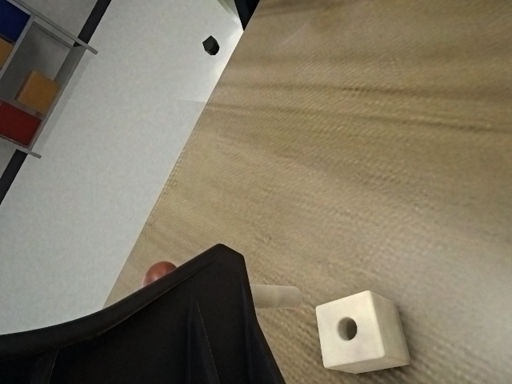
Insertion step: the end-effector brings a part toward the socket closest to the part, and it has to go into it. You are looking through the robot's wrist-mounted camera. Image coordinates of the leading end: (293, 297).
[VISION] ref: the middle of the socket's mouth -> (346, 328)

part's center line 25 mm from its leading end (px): (254, 296)
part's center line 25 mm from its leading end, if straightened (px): (254, 283)
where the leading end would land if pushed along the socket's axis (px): (336, 312)

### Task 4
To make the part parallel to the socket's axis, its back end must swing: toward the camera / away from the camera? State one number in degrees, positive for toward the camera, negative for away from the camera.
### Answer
-4

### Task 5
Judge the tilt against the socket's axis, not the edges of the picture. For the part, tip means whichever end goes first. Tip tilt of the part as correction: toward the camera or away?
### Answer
As correction, the tip should be tilted 4° toward the camera.

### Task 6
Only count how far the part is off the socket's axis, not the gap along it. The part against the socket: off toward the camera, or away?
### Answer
away

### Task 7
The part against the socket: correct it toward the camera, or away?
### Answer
toward the camera

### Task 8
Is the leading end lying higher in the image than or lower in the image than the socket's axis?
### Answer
higher

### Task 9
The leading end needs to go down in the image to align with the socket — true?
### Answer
yes

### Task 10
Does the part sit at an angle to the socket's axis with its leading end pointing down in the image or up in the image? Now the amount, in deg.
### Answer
up, 10 degrees

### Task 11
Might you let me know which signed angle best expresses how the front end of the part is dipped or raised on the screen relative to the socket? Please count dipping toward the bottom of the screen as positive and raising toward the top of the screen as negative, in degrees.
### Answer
-10°
